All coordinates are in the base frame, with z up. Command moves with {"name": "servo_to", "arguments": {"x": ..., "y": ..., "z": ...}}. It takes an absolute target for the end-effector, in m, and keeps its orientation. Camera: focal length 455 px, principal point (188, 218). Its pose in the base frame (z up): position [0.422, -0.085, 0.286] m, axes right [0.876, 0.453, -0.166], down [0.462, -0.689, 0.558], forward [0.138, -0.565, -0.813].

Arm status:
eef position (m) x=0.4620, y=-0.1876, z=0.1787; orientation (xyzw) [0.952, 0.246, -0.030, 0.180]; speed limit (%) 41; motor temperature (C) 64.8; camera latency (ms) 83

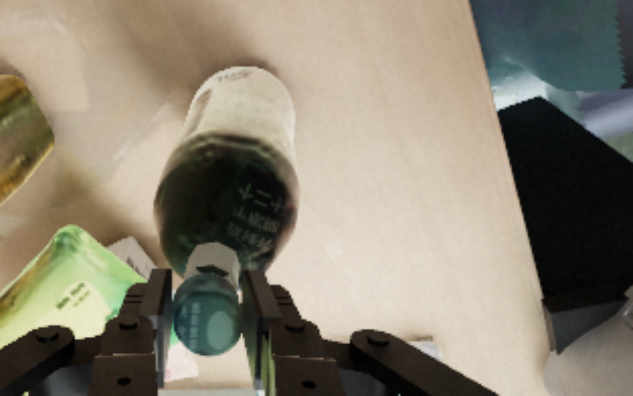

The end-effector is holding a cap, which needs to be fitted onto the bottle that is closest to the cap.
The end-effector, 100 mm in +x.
{"name": "servo_to", "arguments": {"x": 0.5620, "y": -0.1876, "z": 0.1787}}
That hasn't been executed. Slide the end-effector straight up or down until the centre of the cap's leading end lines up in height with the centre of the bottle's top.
{"name": "servo_to", "arguments": {"x": 0.4620, "y": -0.1876, "z": 0.1687}}
